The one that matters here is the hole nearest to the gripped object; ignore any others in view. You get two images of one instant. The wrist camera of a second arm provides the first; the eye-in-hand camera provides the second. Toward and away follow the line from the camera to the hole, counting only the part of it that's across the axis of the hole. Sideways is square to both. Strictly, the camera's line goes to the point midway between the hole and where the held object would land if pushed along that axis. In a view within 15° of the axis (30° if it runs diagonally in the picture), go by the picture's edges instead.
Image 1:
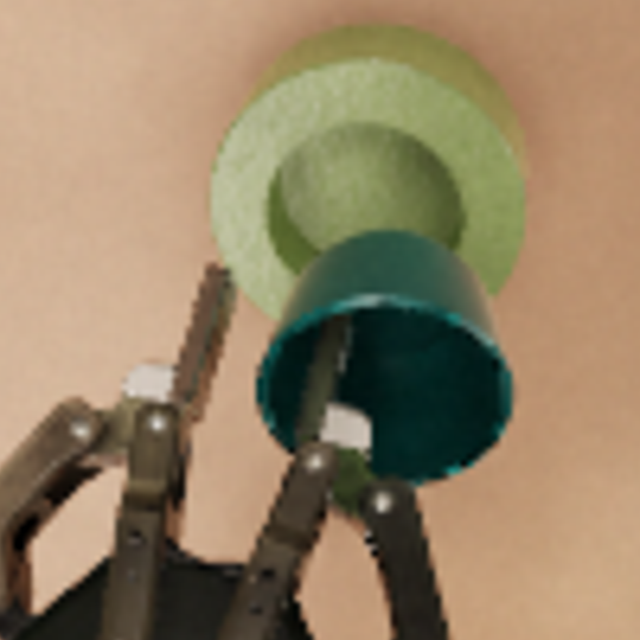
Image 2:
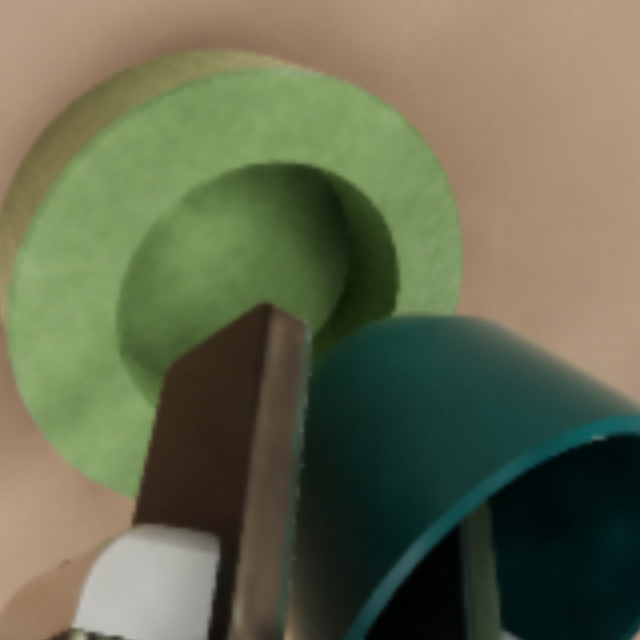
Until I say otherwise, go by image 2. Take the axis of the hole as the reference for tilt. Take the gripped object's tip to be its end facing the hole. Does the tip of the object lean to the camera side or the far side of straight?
It leans to the camera side, by 7°.

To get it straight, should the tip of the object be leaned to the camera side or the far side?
Lean it 7° to the far side.

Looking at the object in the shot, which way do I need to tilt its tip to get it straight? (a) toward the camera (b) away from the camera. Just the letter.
b

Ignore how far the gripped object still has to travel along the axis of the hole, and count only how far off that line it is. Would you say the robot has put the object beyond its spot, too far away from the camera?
Yes

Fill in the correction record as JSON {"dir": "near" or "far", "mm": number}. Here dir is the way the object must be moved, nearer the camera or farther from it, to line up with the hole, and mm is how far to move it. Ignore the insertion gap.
{"dir": "near", "mm": 12.7}

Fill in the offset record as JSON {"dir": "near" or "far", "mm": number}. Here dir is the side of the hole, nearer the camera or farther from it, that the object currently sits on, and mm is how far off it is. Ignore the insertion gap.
{"dir": "far", "mm": 12.7}
